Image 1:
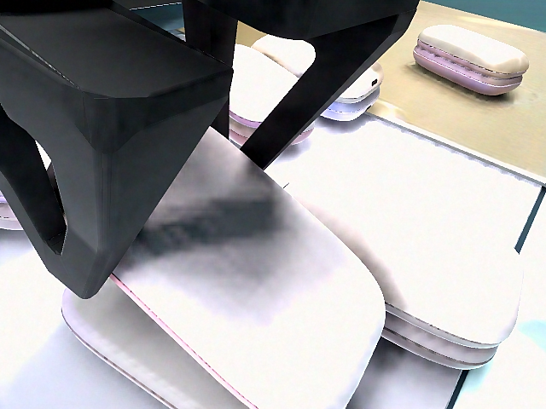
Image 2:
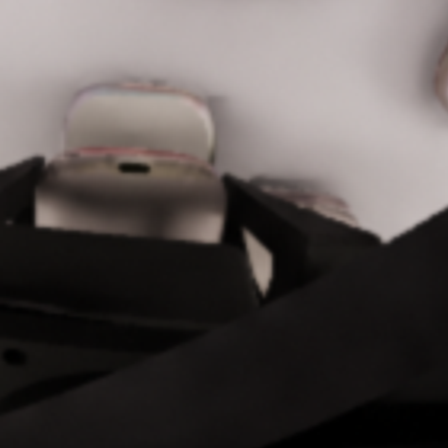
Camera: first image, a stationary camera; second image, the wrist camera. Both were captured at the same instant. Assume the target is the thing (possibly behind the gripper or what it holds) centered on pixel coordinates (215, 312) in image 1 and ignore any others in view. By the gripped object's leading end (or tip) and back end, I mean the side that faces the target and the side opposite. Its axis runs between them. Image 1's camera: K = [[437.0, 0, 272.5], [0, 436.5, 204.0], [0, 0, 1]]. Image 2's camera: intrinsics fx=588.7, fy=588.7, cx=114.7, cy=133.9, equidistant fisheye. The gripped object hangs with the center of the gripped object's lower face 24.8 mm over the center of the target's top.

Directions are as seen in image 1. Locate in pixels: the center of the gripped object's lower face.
(220, 258)

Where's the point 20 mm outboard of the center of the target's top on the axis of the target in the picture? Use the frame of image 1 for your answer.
(219, 267)

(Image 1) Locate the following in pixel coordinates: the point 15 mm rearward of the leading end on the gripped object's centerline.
(243, 228)

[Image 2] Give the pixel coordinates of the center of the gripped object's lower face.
(127, 248)

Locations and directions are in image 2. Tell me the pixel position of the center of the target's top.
(132, 213)

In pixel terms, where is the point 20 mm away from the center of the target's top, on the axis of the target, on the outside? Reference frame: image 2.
(130, 239)

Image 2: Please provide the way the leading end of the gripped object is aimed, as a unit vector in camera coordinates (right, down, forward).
[0.06, -0.66, 0.75]

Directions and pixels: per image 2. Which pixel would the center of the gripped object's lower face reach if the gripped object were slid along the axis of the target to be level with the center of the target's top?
(130, 214)

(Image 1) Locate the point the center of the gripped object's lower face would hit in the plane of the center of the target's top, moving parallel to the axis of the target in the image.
(215, 314)

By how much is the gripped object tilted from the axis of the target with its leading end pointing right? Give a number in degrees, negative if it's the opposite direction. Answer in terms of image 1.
-19

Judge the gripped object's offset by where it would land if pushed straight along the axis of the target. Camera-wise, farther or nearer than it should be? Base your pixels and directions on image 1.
Nearer

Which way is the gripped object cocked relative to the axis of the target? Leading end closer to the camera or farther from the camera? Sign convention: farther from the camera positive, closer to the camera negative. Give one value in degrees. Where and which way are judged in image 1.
11
